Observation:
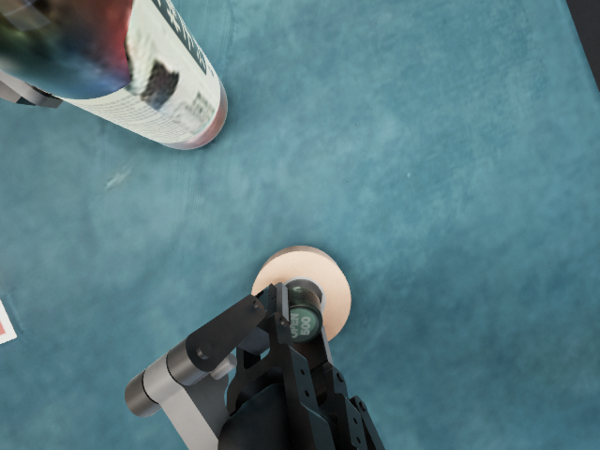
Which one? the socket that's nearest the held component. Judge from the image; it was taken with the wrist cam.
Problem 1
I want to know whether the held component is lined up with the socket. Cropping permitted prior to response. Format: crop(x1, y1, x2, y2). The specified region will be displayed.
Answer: crop(250, 240, 350, 340)
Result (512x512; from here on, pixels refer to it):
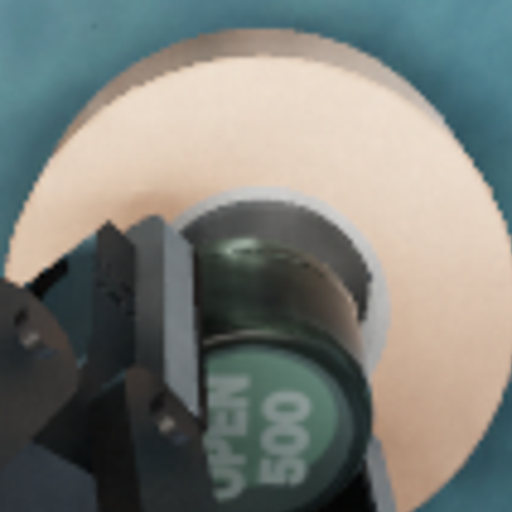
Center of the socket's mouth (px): x=261, y=312
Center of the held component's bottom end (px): x=240, y=338
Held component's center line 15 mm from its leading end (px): x=246, y=413
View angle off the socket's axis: 18 degrees
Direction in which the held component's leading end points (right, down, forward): [-0.06, -0.33, 0.94]
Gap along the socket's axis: 16.0 mm
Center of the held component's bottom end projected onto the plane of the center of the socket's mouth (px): x=240, y=299
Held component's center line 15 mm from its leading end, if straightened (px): x=241, y=381
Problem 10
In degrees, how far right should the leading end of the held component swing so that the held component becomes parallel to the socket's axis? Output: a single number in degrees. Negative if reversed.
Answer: 2
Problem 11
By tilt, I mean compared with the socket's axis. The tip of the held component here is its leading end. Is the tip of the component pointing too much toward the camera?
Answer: Yes
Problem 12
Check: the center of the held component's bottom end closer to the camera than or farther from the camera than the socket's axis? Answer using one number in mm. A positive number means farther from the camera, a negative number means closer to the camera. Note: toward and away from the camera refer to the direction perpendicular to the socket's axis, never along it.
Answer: -1.9
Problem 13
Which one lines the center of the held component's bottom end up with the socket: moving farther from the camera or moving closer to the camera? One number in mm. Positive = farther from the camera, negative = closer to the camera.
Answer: 1.9
